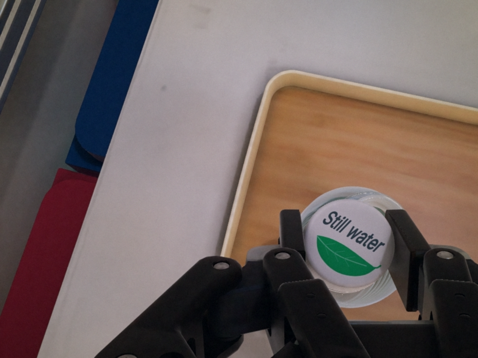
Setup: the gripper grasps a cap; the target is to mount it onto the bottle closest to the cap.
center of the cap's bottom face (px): [343, 248]
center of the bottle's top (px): [377, 225]
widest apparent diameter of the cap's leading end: 89 px
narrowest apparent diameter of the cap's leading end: 85 px
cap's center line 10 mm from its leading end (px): [347, 244]
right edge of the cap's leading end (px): [387, 248]
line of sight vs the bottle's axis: 14°
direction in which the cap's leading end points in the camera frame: [0.05, 0.28, 0.96]
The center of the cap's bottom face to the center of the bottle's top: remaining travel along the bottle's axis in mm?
Hard to tell from nearly end-on: about 4 to 28 mm. A side view would help.
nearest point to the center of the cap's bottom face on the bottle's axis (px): [382, 222]
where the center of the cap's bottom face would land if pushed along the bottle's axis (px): [340, 251]
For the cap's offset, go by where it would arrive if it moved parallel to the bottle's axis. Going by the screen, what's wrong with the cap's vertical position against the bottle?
It's low
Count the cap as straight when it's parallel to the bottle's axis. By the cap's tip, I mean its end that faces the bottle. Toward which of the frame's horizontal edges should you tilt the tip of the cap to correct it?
Toward the top edge
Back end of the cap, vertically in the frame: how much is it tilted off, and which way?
3°, up
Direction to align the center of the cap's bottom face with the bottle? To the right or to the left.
right
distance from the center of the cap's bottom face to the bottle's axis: 18 mm
